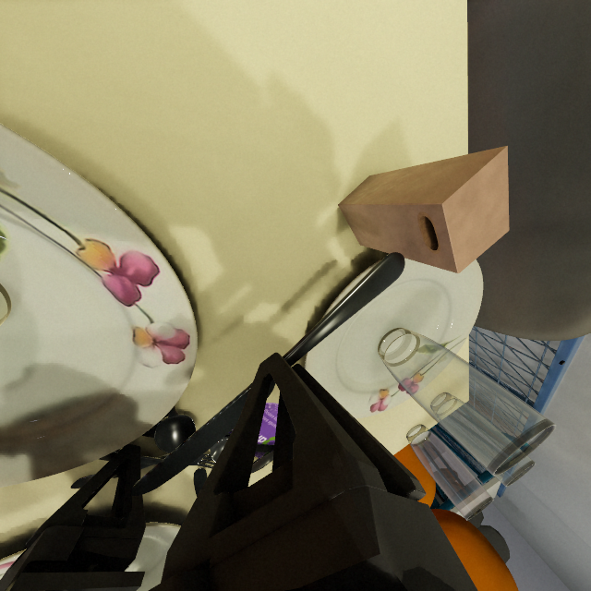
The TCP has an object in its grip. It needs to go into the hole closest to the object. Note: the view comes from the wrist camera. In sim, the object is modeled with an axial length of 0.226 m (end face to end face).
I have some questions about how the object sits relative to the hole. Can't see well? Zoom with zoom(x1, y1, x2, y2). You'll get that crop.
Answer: zoom(320, 200, 470, 350)
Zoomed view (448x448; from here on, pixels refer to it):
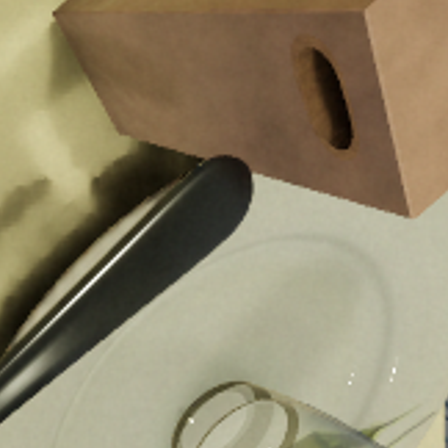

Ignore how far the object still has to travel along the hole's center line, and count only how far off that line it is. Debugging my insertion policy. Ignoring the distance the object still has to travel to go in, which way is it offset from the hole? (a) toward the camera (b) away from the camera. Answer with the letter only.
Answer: b

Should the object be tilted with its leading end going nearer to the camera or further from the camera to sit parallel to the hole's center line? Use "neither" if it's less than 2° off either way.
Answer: Nearer

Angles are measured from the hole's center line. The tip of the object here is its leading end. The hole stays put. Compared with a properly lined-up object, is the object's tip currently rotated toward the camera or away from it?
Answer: The tip is rotated 3° away from the camera.
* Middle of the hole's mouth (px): [325, 101]
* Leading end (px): [249, 170]
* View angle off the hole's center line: 57°
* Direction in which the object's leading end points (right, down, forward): [0.74, -0.67, 0.00]
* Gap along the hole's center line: 12.6 mm
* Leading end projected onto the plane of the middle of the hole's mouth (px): [295, 129]
